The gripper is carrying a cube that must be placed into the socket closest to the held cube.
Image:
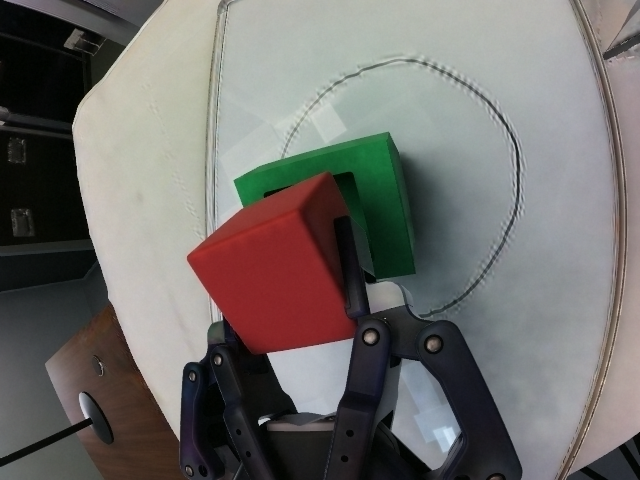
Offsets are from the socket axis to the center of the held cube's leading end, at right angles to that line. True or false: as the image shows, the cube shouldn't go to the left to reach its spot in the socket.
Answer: True

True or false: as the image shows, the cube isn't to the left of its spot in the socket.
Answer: False

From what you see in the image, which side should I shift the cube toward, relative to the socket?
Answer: The right

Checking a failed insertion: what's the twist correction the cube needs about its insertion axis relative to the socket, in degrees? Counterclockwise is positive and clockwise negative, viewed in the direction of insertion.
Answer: -9°

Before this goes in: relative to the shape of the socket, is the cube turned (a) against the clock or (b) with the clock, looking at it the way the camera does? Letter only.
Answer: a

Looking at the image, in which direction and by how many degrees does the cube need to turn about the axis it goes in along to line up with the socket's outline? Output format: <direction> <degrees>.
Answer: clockwise 9

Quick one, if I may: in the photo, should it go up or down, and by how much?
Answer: Down, 4.5 mm

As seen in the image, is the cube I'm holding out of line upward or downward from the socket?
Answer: upward
